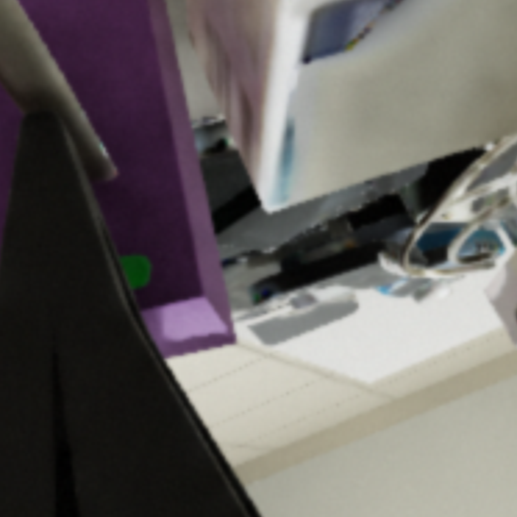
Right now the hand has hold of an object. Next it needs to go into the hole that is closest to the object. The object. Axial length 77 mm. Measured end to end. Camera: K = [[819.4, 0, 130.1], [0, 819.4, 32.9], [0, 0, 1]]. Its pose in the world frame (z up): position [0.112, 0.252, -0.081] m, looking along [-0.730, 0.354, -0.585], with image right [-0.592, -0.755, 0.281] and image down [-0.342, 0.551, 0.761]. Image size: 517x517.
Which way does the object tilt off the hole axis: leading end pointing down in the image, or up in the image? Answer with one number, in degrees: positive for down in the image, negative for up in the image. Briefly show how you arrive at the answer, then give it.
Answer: Leading end at (97, 179)
30 mm back along its center line: (32, 88)
If it were straight, that would be at (36, 99)
The difference has a component of 12.3 px up in the image
At about 6.07 px/mm, that's 12.3 / 6.07 = 2.0 mm
Its back end leans asin(2.0 / 30) = 4° that way, so its leading end points down in the image
So: 4
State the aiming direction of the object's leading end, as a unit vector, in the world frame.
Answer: [-0.92, 0.37, 0.07]
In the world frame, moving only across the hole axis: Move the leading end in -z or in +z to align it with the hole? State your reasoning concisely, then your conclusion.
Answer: Move right ≈ 3.5 mm, along [-0.36, -0.88, 0.29]
Move down in the image ≈ 16.5 mm, along [0.11, 0.27, 0.96]
z: 3.5 × 0.29 + 16.5 × 0.96 = 16.9 mm
So: +z
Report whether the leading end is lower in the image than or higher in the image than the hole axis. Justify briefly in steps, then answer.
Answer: Leading end at (97, 179), hole at (117, 274)
Gap along the axis ≈ 1.3 mm
Pushed straight in, it lands at (99, 181)
Its miss has a component of 94.5 px up in the image
Scale that way ≈ 5.72 px/mm
Offset = 94.5 / 5.72 = 16.5 mm
So: Higher
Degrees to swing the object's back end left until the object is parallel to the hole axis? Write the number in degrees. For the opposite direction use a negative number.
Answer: -2
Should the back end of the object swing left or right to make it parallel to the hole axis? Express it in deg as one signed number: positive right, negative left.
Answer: 2
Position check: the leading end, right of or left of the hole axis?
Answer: Left
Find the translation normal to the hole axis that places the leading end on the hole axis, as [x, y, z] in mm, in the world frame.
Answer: [0.6, 1.4, 16.8]
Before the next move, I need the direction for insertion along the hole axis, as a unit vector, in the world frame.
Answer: [-0.93, 0.38, 0.00]
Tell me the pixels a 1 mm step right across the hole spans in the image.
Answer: 5.9
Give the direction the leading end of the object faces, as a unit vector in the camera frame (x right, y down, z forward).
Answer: [0.29, 0.58, 0.76]
